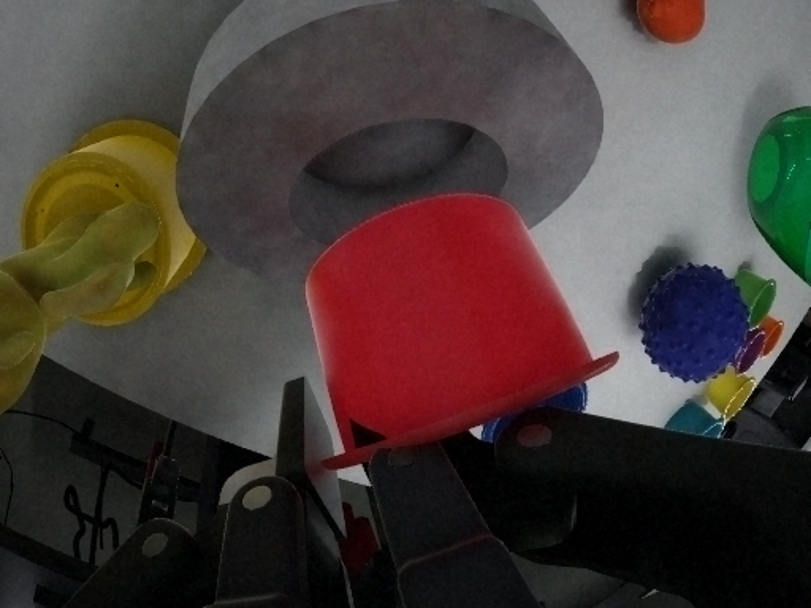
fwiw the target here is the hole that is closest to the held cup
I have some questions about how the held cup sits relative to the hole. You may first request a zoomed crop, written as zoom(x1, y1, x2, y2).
zoom(180, 0, 670, 490)
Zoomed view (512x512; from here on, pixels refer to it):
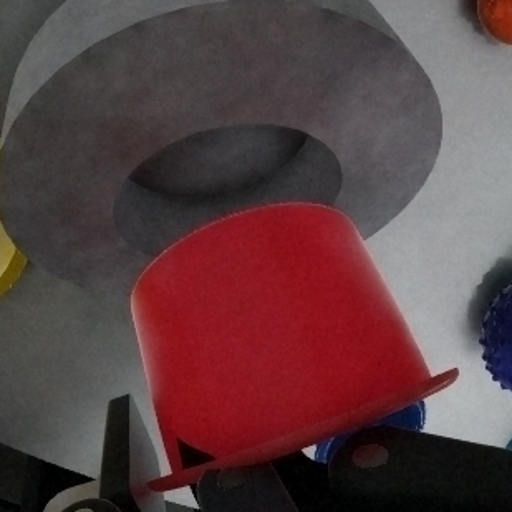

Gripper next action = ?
Swing the held cup's tail end 7.0° to the left, pivoting on its leading end. Then push it straight in.
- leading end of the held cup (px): (244, 269)
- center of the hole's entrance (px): (230, 207)
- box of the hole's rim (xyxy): [114, 123, 341, 262]
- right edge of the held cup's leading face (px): (346, 234)
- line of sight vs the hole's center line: 56.6°
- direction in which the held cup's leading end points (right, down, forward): [-0.31, -0.89, 0.32]
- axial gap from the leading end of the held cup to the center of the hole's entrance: 18.1 mm
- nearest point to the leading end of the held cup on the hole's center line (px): (245, 268)
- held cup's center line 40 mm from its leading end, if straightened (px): (281, 434)
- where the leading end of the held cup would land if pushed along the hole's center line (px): (229, 208)
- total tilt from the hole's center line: 7.0°
